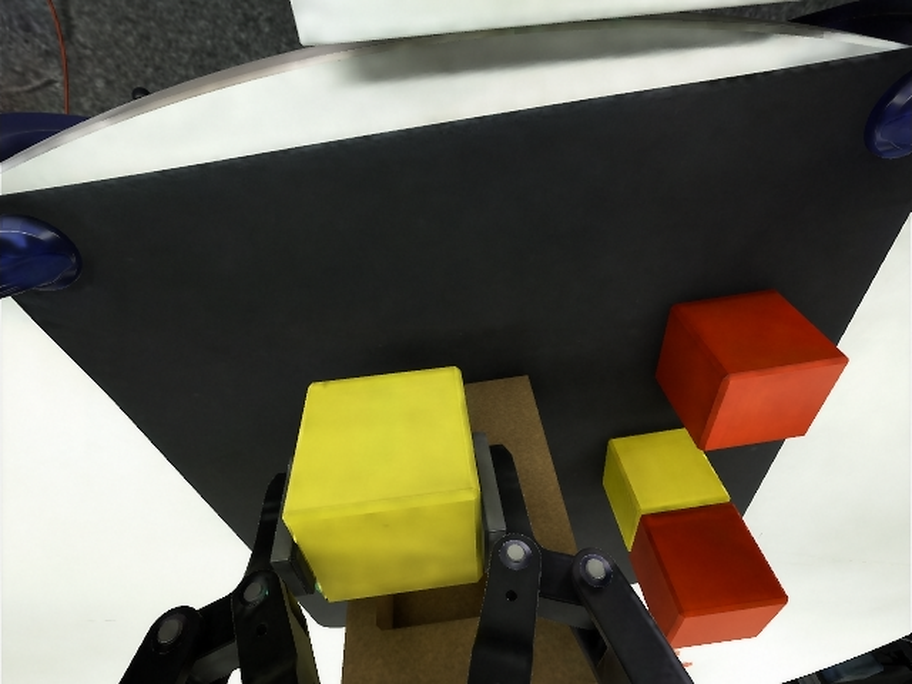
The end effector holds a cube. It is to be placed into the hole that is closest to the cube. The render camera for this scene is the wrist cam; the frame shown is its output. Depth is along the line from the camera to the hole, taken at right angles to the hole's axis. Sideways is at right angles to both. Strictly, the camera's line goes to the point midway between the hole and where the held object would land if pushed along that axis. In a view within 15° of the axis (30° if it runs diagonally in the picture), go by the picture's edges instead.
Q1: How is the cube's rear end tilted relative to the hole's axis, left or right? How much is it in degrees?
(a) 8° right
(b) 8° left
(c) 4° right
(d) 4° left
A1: c

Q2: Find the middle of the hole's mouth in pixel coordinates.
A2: (446, 545)

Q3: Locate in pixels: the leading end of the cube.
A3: (403, 521)

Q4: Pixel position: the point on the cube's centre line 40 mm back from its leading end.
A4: (385, 449)

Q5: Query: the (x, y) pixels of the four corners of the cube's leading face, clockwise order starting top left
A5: (339, 471), (464, 456), (482, 583), (325, 604)

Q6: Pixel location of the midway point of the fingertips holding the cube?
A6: (393, 449)

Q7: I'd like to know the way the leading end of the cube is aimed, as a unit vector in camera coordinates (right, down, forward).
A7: [0.06, 0.77, 0.63]

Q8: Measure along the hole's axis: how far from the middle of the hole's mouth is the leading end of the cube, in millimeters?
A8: 23.2 mm

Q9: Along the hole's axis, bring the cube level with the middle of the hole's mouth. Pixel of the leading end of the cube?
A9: (415, 551)
